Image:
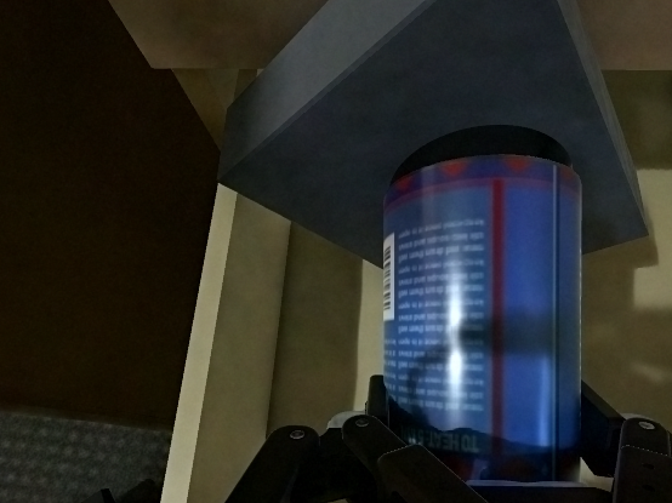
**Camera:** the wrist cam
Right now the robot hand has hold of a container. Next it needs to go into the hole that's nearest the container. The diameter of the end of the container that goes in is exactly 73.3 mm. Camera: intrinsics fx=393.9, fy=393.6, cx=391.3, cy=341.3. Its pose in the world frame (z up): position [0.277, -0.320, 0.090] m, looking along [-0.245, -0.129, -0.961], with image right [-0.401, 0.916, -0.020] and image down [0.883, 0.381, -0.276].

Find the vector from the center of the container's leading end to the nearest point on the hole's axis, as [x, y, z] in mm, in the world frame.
[-1.1, 2.4, -13.5]
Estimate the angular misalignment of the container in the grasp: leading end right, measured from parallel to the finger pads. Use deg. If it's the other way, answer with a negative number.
-1
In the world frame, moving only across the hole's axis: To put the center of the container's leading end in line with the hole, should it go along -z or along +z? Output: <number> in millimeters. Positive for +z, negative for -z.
-13
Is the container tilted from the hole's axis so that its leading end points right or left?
right
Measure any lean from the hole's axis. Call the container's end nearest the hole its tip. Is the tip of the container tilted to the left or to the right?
The tip is tilted to the right.
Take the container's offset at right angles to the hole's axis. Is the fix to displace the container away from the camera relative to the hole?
Yes
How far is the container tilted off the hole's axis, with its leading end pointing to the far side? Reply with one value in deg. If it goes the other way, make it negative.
-16
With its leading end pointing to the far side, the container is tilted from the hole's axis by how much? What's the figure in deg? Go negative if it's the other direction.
-16
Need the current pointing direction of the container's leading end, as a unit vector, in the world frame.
[-0.88, -0.38, 0.28]
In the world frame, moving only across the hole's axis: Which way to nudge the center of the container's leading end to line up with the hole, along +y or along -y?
+y
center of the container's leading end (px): (477, 197)
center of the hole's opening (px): (476, 195)
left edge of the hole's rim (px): (390, 208)
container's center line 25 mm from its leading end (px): (477, 261)
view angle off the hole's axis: 54 degrees
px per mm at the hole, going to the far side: 1.4
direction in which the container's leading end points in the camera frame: [0.00, -1.00, 0.00]
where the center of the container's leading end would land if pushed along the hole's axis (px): (476, 174)
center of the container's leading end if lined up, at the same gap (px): (477, 217)
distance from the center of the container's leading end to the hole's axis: 14 mm
